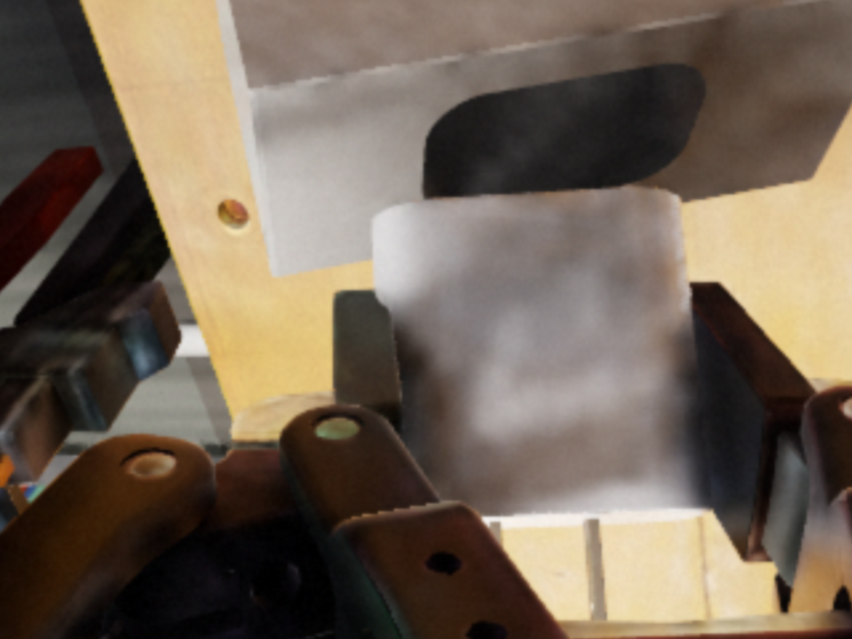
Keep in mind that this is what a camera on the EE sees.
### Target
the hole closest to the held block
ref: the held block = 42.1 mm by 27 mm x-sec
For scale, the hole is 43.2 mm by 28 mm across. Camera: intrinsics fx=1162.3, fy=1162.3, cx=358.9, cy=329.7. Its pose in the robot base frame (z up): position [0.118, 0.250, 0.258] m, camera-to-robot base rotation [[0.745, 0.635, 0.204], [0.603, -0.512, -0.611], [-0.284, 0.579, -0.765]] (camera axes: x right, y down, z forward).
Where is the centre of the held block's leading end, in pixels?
[522, 224]

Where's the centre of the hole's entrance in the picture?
[561, 142]

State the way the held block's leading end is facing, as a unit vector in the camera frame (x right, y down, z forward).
[-0.03, -0.97, 0.22]

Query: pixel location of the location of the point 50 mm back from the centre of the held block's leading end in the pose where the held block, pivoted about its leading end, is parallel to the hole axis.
[639, 556]

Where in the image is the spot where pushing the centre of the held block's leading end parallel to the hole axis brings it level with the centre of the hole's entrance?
[492, 139]

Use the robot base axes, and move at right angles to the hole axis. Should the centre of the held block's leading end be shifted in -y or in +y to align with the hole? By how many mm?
+y, 4 mm

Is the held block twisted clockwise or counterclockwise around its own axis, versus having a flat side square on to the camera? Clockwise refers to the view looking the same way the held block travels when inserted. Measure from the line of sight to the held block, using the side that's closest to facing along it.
clockwise

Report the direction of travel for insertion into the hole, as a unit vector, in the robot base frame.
[-0.59, 0.00, -0.81]

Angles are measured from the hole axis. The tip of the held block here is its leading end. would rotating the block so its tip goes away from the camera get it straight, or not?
yes

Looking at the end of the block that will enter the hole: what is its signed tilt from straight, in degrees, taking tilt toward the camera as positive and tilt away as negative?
13.6°

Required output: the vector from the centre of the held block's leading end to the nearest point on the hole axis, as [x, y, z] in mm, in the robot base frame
[8.9, 4.1, -6.5]

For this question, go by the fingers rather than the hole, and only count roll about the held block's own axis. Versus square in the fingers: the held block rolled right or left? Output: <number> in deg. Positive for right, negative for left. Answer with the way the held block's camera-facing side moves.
-6.0

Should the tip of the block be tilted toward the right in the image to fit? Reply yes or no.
no

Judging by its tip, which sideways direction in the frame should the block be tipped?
Left

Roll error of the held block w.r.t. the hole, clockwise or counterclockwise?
counterclockwise

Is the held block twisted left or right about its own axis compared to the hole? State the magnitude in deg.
left, 6.5 degrees

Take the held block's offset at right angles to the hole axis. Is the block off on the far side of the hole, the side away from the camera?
No

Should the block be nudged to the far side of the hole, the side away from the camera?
Yes
